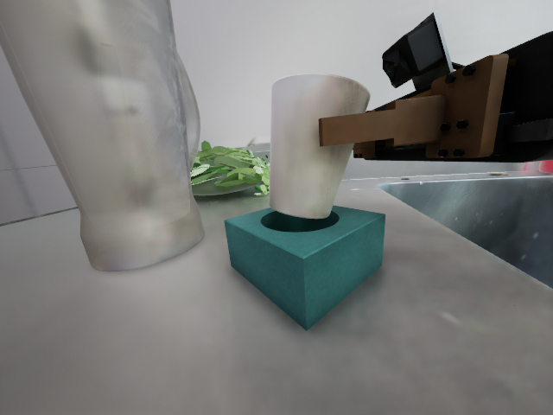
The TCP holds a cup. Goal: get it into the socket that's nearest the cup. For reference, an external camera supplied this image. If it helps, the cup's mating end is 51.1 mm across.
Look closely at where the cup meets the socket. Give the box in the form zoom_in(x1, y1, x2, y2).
zoom_in(170, 60, 410, 300)
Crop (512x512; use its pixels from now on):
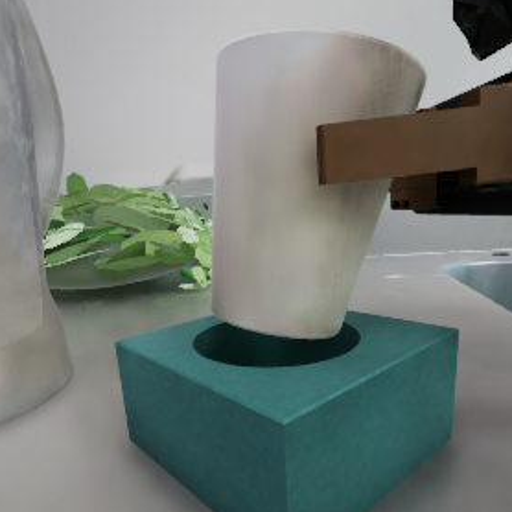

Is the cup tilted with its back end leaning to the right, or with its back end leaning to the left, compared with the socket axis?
Right

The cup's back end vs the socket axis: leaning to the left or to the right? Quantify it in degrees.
Right, 13 deg

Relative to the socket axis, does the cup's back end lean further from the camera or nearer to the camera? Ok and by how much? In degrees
Further, 3 deg

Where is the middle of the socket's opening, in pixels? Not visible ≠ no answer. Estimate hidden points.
(274, 336)

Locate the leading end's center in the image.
(273, 319)

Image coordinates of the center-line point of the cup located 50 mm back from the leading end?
(301, 166)

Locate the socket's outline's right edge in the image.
(359, 332)

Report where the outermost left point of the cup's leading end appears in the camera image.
(210, 309)

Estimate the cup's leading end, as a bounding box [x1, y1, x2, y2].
[210, 303, 339, 340]

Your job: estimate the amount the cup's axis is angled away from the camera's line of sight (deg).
77 deg

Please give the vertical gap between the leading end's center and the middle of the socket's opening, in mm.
6 mm

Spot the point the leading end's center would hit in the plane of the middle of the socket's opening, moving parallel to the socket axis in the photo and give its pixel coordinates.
(274, 336)
